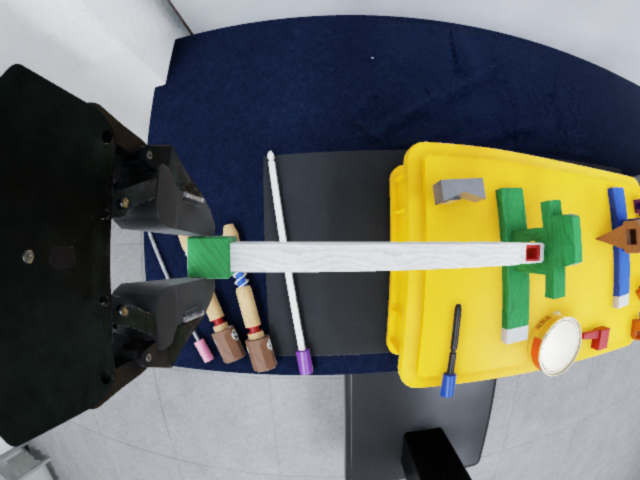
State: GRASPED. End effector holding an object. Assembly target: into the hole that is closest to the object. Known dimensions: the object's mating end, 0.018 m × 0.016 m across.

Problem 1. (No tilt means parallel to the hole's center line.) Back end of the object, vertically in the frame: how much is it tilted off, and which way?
4°, up
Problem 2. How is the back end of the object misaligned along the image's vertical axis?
Tilted up
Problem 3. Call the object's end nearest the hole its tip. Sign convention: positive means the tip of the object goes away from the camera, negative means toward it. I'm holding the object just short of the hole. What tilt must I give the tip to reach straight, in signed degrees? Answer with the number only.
-10
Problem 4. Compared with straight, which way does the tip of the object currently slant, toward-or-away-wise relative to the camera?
Away from the camera
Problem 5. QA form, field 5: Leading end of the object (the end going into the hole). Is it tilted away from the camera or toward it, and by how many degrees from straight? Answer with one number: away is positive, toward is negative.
10°
